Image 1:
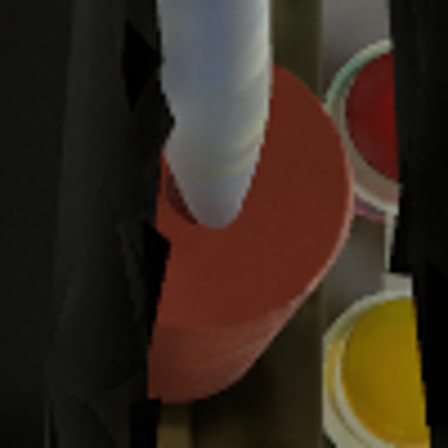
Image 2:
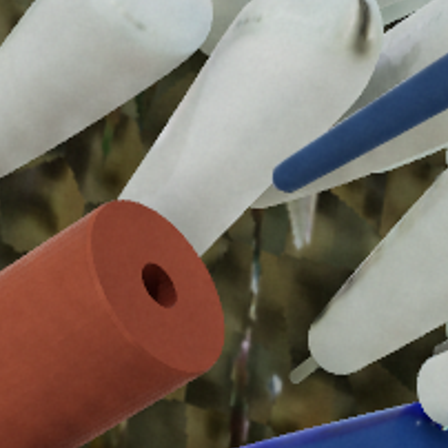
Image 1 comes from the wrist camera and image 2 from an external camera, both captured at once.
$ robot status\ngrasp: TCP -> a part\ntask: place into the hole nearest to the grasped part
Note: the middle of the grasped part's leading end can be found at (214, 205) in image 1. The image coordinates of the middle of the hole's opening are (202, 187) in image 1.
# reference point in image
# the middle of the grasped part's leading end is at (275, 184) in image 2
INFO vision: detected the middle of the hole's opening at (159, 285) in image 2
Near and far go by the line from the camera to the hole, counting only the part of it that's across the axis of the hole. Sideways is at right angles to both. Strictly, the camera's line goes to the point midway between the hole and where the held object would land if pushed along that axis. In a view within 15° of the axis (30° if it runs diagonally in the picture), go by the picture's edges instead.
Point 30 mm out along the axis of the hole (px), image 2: (374, 151)
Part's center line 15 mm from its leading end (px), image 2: (382, 118)
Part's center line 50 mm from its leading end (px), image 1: (213, 111)
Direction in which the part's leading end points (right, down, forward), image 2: [-0.70, 0.38, 0.61]
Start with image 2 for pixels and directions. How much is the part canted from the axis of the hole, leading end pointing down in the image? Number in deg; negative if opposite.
-1
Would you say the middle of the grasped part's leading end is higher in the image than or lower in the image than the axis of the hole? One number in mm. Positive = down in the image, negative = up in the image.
-3
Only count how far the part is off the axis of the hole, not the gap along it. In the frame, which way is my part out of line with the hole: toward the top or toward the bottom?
top
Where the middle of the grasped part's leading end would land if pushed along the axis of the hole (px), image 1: (230, 208)
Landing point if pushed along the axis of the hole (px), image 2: (145, 266)
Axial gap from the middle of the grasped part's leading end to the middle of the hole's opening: 19 mm
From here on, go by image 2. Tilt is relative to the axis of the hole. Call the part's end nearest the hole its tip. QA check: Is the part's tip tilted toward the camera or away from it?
The tip is tilted 5° away from the camera.
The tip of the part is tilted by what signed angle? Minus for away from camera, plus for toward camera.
-5°
